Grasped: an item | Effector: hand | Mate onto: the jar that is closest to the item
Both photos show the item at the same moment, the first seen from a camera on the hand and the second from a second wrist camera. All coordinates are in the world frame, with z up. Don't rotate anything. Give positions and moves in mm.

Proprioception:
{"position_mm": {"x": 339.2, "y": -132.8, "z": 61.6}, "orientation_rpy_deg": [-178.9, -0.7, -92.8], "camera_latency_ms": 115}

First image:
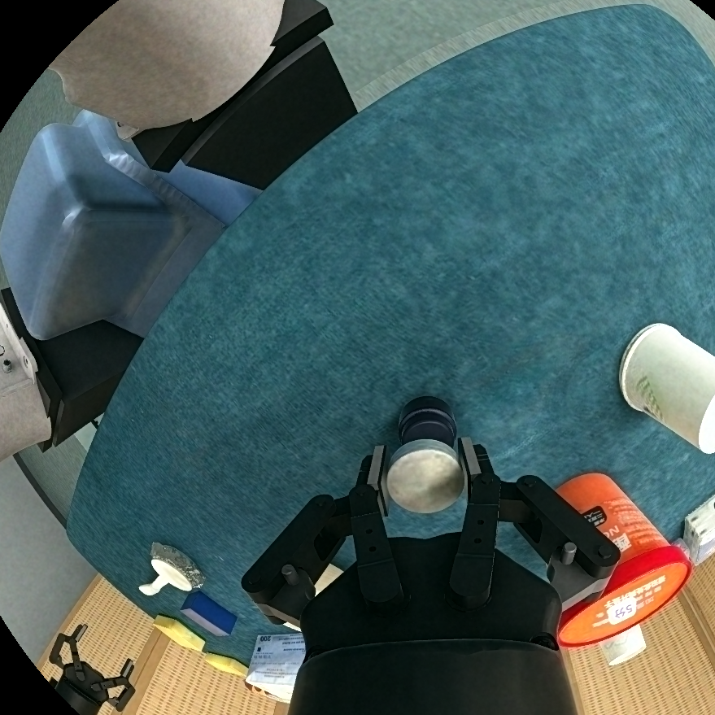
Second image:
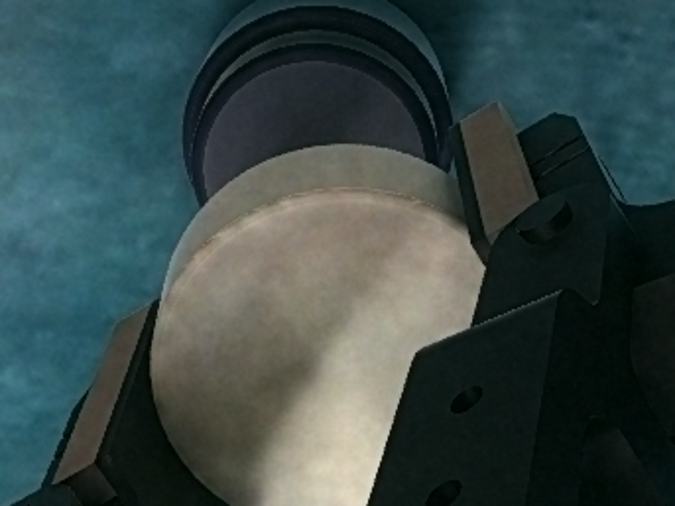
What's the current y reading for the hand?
-132.8 mm

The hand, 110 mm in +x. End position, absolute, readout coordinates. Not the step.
{"x": 449.2, "y": -132.8, "z": 61.6}
